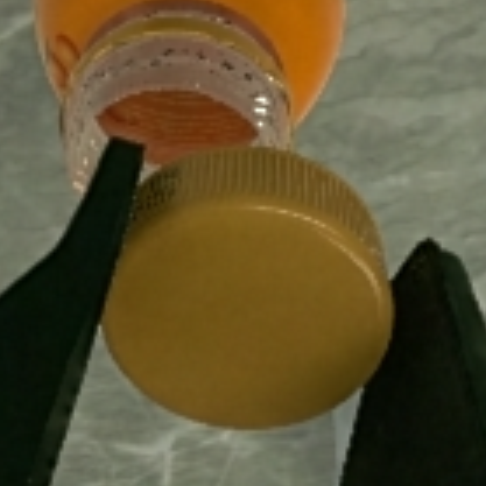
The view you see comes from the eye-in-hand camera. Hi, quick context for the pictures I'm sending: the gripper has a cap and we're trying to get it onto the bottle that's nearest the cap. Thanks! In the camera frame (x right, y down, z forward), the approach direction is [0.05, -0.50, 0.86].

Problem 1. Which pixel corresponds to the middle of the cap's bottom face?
[244, 264]
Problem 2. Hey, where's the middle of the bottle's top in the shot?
[172, 169]
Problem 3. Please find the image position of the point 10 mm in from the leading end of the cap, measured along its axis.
[244, 310]
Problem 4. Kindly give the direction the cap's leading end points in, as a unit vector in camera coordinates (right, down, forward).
[0.07, -0.40, 0.91]
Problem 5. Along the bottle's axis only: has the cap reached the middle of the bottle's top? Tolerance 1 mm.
no
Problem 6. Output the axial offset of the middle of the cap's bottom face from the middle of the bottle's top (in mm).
18.2
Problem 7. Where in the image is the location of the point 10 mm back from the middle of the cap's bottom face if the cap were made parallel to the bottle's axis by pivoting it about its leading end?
[244, 317]
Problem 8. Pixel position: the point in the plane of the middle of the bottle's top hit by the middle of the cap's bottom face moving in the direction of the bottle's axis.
[244, 183]
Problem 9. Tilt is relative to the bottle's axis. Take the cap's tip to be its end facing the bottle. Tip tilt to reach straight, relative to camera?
6.7° toward the camera.
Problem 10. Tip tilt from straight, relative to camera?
6.7° away from the camera.
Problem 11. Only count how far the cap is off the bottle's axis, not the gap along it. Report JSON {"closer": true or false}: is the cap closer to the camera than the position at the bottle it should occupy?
{"closer": false}
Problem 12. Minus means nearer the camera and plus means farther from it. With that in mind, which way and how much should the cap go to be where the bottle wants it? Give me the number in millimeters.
-2.1 mm
